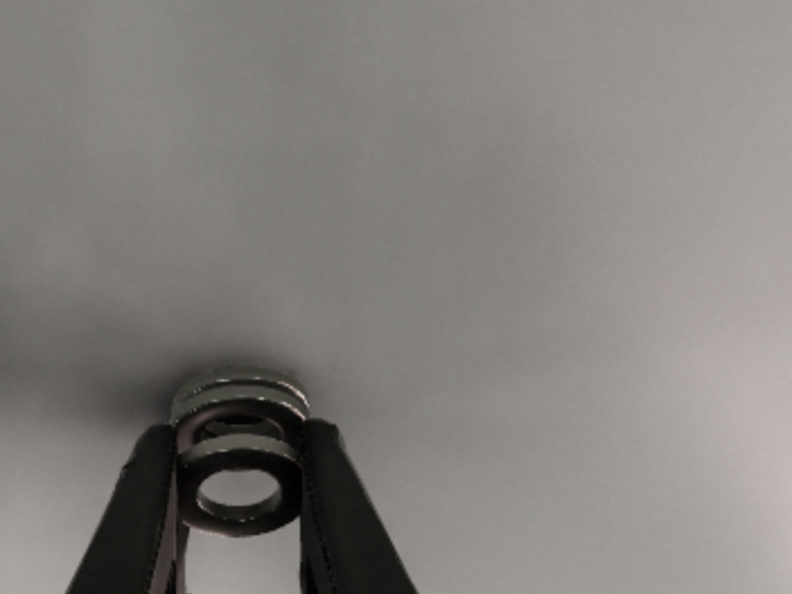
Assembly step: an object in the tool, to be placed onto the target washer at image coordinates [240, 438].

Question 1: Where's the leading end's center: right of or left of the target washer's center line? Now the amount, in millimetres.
Left, 0.3 mm

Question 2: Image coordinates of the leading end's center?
[239, 480]

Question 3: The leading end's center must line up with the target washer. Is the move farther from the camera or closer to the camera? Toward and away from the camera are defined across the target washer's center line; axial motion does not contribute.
Closer

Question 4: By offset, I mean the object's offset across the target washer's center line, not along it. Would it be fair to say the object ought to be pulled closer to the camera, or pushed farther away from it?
pulled

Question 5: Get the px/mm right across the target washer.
7.2

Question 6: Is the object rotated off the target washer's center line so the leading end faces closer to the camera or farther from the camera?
Farther

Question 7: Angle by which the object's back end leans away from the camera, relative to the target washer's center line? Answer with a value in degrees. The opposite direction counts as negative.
-7.0

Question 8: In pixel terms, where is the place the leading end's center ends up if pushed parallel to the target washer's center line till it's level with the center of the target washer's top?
[238, 445]
